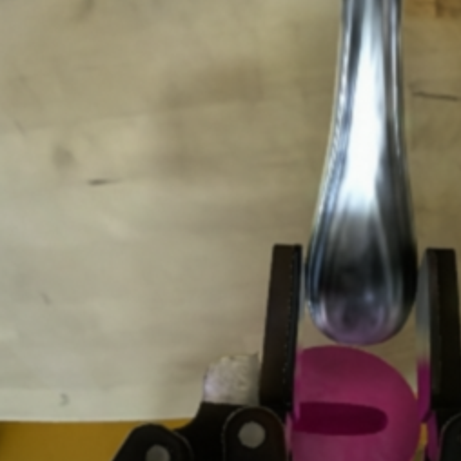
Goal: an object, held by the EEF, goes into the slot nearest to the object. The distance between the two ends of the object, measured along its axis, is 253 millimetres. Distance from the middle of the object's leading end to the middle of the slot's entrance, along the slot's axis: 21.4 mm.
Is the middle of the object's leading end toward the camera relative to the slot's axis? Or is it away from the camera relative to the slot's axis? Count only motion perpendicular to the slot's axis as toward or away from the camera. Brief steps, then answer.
Leading end at (357, 343), slot at (331, 418)
Gap along the axis ≈ 21.4 mm
Pushed straight in, it lands at (353, 380)
Its miss has a component of 39.7 px away from the camera
Scale that way ≈ 2.95 px/mm
Offset = 39.7 / 2.95 = 13.5 mm
Final answer: Away

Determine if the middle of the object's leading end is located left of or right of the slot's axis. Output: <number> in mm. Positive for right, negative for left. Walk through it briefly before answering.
Leading end at (357, 343), slot at (331, 418)
Gap along the axis ≈ 21.4 mm
Pushed straight in, it lands at (353, 380)
Its miss has a component of 19.1 px right
Scale that way ≈ 3.38 px/mm
Offset = 19.1 / 3.38 = 5.7 mm
Final answer: 5.7

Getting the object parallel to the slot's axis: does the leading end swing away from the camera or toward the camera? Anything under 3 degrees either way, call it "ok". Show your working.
If it were straight, the object would be seen about 33° from end-on
It's seen about 46° from end-on
Its tail end leans 46 - 33 = 13° away from the camera, so its leading end points toward the camera
Final answer: Away

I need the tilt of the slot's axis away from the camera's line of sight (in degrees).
24 degrees

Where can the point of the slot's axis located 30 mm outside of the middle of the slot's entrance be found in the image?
(333, 368)

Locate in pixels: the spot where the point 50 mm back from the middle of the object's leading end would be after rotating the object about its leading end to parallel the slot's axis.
(369, 209)
